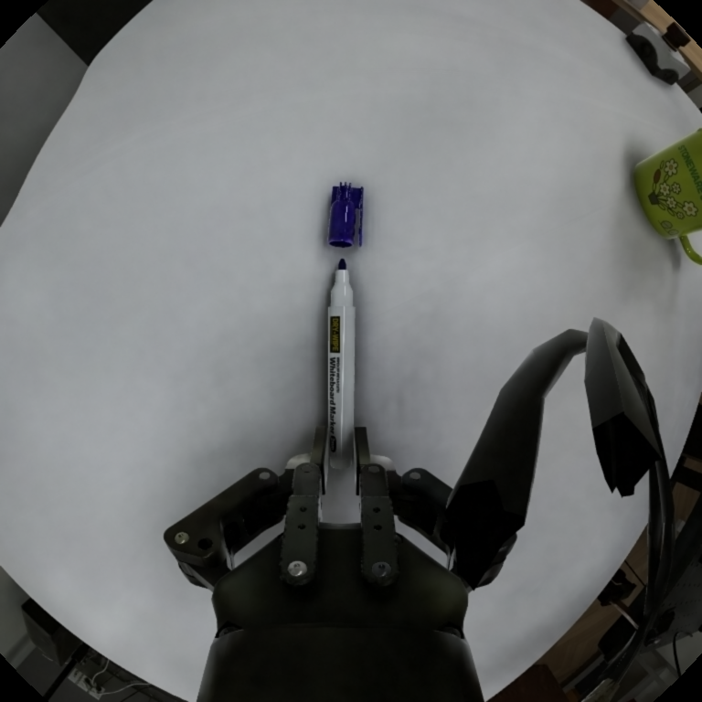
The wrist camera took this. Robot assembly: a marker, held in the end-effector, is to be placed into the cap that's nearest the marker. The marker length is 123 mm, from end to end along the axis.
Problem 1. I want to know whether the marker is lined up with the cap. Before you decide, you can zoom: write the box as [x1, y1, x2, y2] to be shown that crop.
[290, 220, 390, 320]
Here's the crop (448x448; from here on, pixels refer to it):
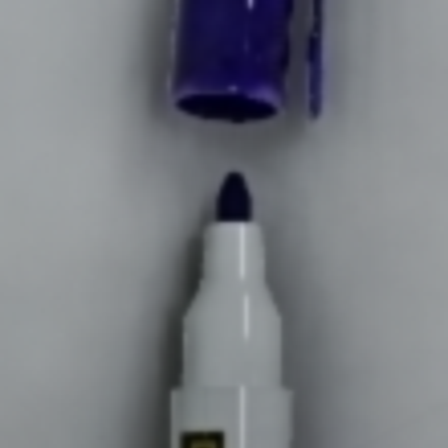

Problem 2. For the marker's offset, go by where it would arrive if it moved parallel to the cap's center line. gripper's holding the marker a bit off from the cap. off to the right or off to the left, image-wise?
to the right

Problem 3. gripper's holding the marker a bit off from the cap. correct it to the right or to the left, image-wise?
to the left

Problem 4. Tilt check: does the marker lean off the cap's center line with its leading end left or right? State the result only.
left

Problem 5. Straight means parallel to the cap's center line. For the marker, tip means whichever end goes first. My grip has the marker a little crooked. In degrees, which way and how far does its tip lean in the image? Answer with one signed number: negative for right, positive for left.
4°

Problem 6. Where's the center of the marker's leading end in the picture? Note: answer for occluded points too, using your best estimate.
(234, 171)

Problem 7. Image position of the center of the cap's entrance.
(226, 107)

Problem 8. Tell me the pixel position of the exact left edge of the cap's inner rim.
(175, 103)

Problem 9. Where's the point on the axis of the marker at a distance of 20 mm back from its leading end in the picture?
(232, 323)

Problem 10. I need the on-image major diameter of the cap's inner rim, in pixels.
100

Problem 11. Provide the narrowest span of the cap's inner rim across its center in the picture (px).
28

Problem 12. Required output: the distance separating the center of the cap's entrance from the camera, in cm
18.9 cm

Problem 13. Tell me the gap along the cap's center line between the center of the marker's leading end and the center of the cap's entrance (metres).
0.009

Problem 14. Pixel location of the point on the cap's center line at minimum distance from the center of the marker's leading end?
(221, 170)

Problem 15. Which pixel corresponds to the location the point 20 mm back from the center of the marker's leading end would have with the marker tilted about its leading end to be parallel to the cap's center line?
(222, 323)

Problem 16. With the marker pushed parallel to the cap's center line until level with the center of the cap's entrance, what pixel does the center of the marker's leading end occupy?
(239, 108)
